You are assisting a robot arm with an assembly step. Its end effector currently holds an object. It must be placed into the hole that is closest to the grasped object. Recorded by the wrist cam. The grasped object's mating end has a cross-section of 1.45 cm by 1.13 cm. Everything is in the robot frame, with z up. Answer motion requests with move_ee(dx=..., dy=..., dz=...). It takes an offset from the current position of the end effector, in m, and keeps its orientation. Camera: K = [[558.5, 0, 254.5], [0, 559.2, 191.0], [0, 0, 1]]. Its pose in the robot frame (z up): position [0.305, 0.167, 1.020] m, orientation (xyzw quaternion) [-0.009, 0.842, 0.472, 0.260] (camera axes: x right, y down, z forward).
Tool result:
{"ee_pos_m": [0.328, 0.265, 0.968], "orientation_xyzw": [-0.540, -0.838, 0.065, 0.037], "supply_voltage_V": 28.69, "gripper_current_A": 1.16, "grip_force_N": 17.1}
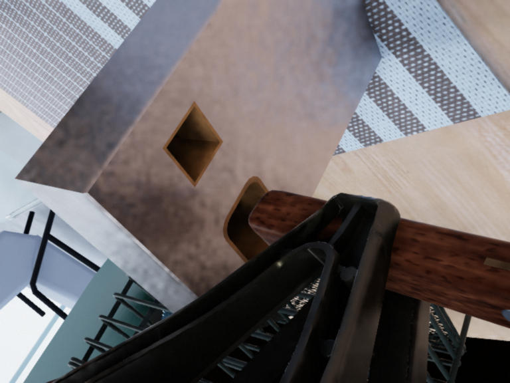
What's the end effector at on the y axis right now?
0.265
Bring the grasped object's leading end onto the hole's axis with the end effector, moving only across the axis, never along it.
move_ee(dx=-0.002, dy=0.008, dz=-0.002)
